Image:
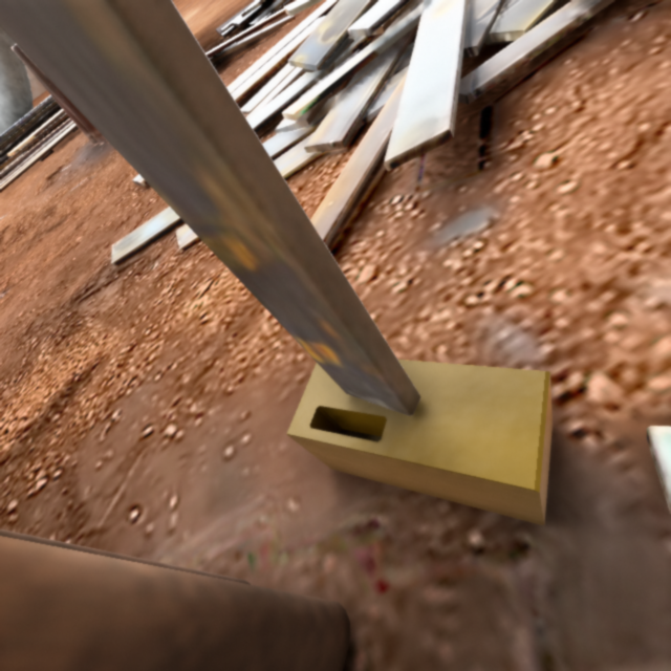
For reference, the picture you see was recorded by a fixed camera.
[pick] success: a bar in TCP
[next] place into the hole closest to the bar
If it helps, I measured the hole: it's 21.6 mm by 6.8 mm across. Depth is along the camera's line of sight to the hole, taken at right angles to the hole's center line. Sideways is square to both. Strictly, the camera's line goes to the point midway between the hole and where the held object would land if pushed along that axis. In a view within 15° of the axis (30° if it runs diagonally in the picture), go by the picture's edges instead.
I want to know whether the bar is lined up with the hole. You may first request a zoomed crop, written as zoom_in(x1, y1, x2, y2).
zoom_in(140, 100, 550, 510)
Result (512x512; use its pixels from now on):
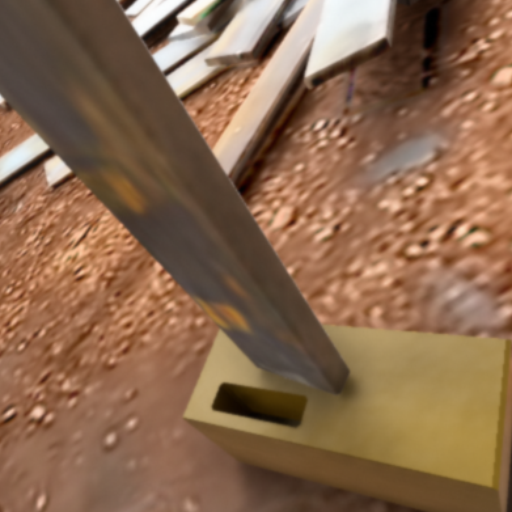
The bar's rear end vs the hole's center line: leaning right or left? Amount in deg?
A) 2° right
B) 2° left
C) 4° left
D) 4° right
B
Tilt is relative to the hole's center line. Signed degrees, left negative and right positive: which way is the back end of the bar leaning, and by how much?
-2°
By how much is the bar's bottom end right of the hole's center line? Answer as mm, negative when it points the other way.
+12
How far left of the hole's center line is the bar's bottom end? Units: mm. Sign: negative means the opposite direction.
-12
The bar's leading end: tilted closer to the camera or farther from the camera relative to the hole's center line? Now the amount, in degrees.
farther, 1°
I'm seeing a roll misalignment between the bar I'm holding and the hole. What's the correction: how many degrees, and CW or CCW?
10° CCW
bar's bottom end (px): (300, 367)
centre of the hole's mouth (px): (257, 403)
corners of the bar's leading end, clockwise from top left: (267, 342), (351, 368), (339, 396), (254, 366)
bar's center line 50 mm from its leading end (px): (173, 207)
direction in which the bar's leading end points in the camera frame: [0.43, 0.54, 0.72]
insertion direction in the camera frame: [0.41, 0.57, 0.71]
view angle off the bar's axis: 33°
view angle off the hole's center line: 34°
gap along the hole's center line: 1 mm
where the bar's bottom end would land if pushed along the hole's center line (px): (302, 370)
